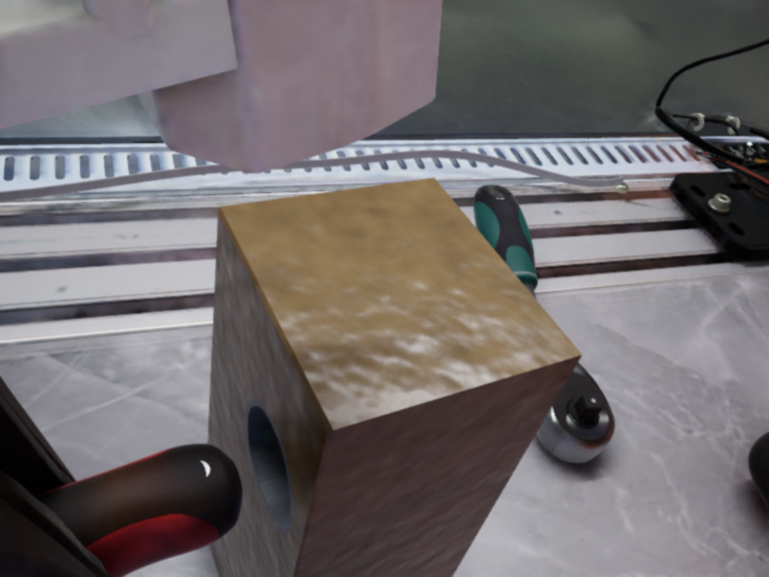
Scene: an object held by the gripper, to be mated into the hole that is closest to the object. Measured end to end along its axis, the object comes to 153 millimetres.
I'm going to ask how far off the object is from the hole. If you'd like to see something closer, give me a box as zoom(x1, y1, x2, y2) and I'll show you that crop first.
zoom(60, 257, 380, 577)
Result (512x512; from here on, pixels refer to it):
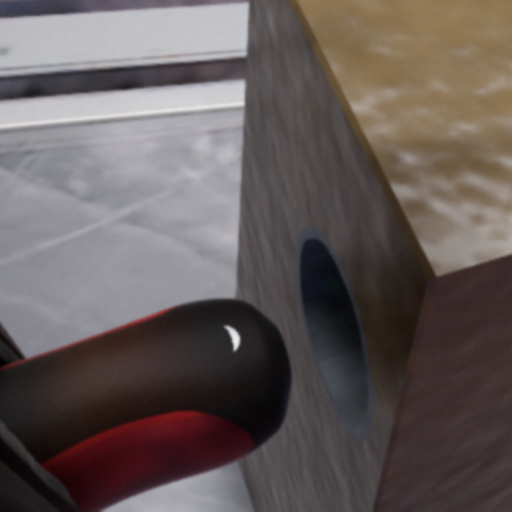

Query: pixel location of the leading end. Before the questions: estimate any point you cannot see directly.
[283, 353]

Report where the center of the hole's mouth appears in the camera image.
[332, 331]

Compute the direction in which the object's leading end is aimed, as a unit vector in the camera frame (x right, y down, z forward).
[0.89, -0.26, 0.38]

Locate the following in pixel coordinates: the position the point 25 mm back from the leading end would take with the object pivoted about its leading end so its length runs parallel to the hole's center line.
[74, 419]

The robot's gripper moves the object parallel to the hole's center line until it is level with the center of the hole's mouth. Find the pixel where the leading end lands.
[314, 343]

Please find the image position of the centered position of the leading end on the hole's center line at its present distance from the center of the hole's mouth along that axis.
[299, 341]

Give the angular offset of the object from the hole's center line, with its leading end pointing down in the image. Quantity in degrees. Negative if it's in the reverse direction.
-3

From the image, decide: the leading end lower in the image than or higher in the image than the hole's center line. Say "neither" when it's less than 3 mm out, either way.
neither

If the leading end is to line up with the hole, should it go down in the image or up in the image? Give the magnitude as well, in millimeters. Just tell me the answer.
Up, 0.8 mm

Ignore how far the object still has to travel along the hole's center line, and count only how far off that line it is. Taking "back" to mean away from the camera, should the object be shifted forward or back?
forward

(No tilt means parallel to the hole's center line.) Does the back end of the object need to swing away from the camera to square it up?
No

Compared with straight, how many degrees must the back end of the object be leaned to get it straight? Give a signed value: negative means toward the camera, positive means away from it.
-5°
